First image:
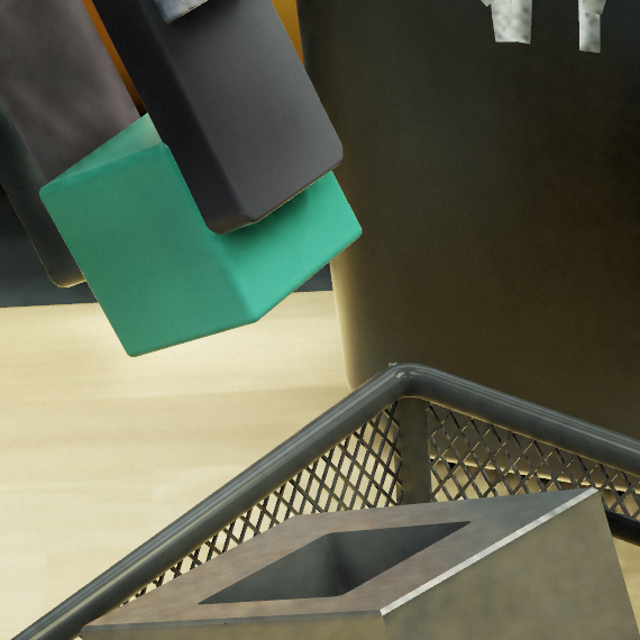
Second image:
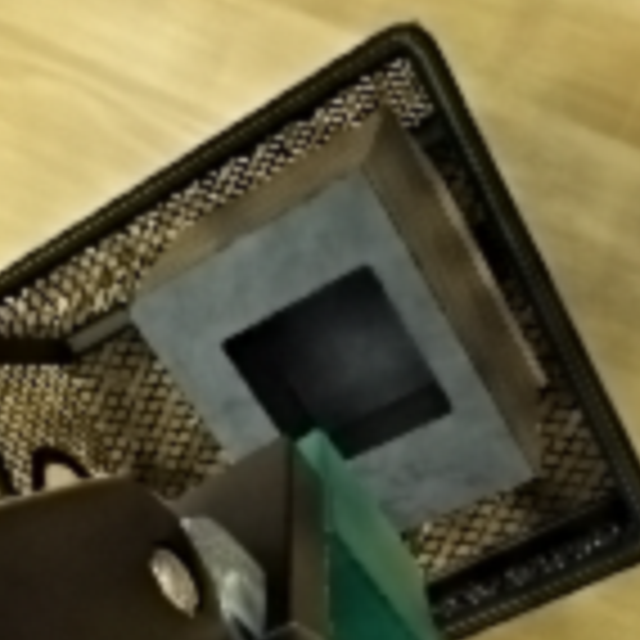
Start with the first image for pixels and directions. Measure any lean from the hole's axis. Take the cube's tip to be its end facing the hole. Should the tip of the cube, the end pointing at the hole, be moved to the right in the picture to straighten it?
No
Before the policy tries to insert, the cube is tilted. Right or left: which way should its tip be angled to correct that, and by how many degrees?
Left, 11 degrees
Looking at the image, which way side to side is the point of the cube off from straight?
Right
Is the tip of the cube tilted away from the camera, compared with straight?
Yes
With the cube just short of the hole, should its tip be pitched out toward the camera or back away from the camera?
Out toward the camera
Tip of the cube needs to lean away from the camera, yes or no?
No
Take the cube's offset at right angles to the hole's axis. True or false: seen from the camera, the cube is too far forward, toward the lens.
False
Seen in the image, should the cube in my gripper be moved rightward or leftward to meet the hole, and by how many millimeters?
Rightward, 0.7 mm
